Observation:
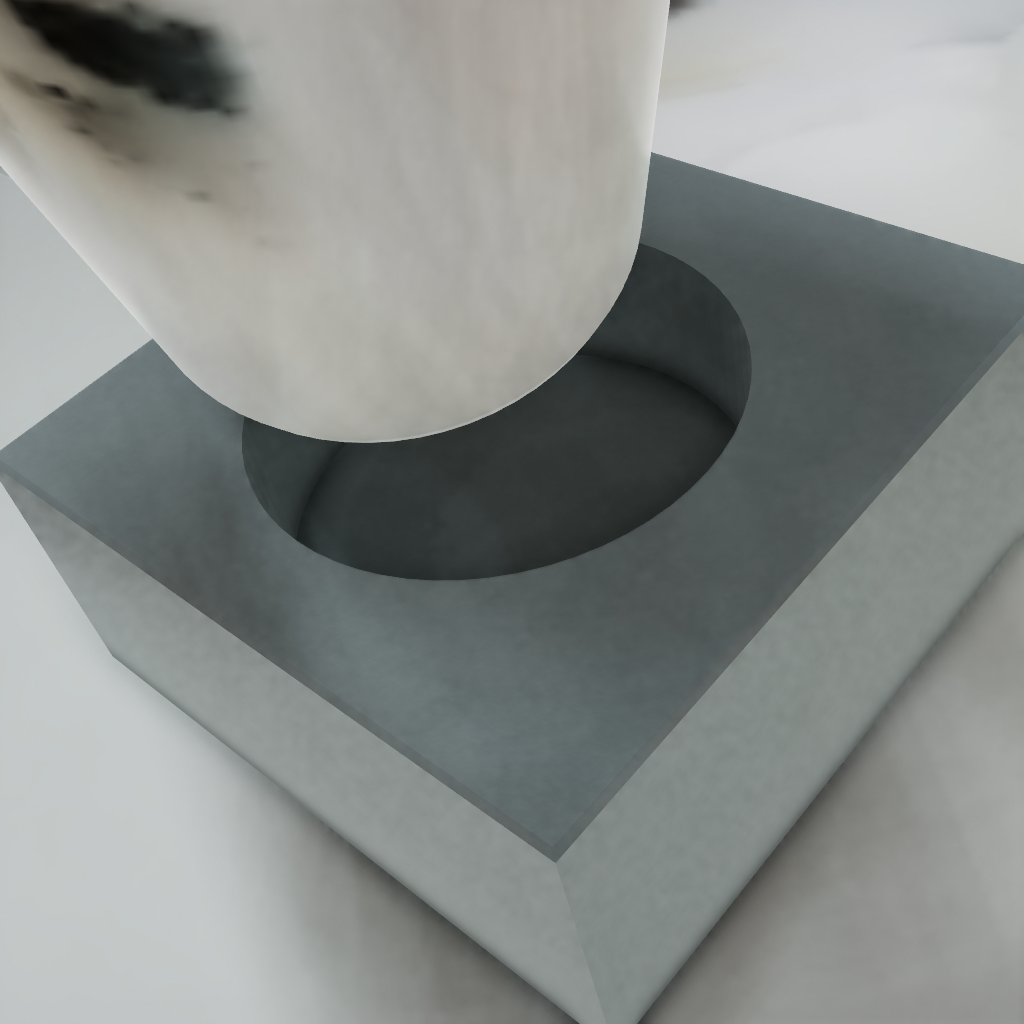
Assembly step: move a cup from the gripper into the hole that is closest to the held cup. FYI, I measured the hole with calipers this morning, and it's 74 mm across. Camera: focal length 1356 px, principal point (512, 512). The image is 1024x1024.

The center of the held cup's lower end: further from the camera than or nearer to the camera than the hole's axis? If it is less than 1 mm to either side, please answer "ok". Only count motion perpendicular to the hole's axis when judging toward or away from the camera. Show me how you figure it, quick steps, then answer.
Leading end at (393, 240), hole at (490, 383)
Gap along the axis ≈ 22.2 mm
Pushed straight in, it lands at (429, 364)
Its miss has a component of 35.1 px further from the camera
Scale that way ≈ 4.33 px/mm
Offset = 35.1 / 4.33 = 8.1 mm
So: Further
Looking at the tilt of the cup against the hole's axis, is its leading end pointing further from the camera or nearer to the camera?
Further
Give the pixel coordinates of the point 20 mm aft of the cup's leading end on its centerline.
(362, 139)
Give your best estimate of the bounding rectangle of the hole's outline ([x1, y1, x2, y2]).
[243, 230, 749, 579]
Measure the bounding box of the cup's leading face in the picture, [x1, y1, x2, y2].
[162, 62, 632, 448]
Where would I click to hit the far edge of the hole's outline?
(449, 244)
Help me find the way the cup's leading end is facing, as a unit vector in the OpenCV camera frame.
[0.11, 0.45, 0.89]
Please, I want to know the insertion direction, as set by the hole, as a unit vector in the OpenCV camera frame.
[0.18, 0.68, 0.71]
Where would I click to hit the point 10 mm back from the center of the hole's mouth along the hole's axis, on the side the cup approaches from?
(476, 329)
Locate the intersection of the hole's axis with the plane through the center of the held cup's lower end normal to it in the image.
(458, 257)
